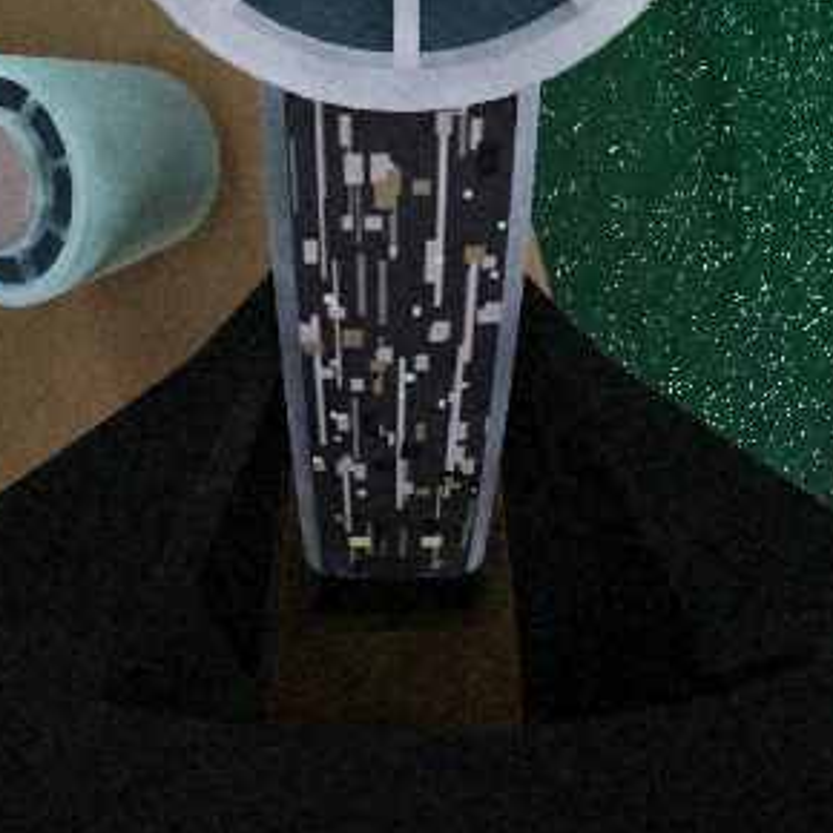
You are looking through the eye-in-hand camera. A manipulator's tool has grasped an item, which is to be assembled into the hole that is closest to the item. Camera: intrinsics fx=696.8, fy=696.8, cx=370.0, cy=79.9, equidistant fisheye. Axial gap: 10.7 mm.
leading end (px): (394, 512)
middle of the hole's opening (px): (395, 541)
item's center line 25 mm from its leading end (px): (395, 423)
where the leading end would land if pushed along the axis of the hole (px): (394, 541)
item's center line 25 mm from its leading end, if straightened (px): (394, 428)
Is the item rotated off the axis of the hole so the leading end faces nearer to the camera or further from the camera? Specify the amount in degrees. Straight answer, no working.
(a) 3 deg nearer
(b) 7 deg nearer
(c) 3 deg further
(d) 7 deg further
a
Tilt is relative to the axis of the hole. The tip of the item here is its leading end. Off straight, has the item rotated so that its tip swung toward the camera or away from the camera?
Toward the camera
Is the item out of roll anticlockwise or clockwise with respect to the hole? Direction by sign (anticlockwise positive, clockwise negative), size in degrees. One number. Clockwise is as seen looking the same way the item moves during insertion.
-1
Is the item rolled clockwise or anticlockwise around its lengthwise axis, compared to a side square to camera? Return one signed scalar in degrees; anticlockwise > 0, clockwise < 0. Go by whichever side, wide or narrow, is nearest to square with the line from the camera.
+1
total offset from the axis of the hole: 0.000 m
